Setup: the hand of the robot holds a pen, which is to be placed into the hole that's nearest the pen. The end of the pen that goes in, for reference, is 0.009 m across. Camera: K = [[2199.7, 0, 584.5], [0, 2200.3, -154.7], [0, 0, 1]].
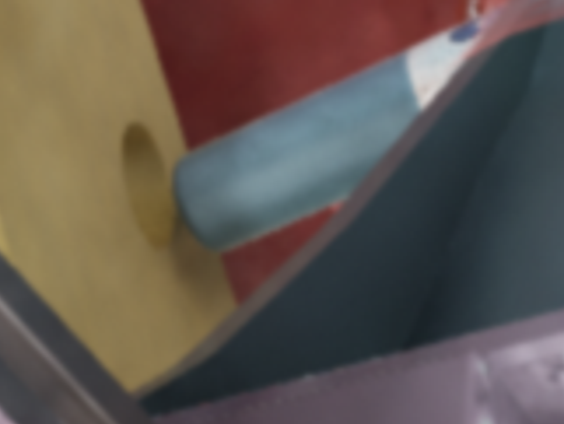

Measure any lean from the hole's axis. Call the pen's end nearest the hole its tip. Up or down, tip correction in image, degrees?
Up 9°
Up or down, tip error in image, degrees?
Down 9°
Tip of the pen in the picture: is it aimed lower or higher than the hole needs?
lower
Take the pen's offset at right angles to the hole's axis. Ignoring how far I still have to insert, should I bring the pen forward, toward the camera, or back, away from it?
I should bring it back.
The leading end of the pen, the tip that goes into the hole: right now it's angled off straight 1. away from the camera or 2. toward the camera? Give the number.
1
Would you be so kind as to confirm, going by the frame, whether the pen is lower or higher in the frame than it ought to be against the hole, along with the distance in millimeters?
Lower, 2.7 mm
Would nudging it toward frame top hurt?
No
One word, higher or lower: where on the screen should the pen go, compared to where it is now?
higher
